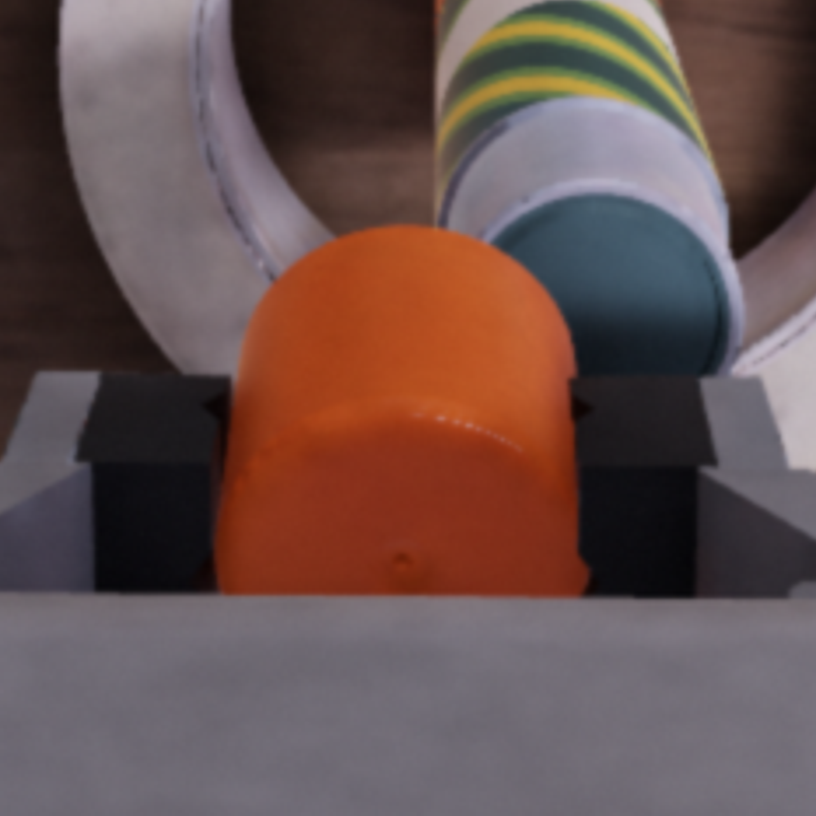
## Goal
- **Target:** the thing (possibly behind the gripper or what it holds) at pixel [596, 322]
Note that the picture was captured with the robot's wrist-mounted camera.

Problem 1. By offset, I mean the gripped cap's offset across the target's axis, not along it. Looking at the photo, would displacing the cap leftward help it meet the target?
No
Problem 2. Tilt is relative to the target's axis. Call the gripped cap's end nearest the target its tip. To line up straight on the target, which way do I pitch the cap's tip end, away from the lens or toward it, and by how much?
Away from the lens, 8.3°
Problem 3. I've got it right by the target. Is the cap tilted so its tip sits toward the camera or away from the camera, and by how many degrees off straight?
Tip toward the camera, 8.3°
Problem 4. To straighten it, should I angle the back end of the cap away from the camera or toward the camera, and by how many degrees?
Toward the camera, 8.3 degrees
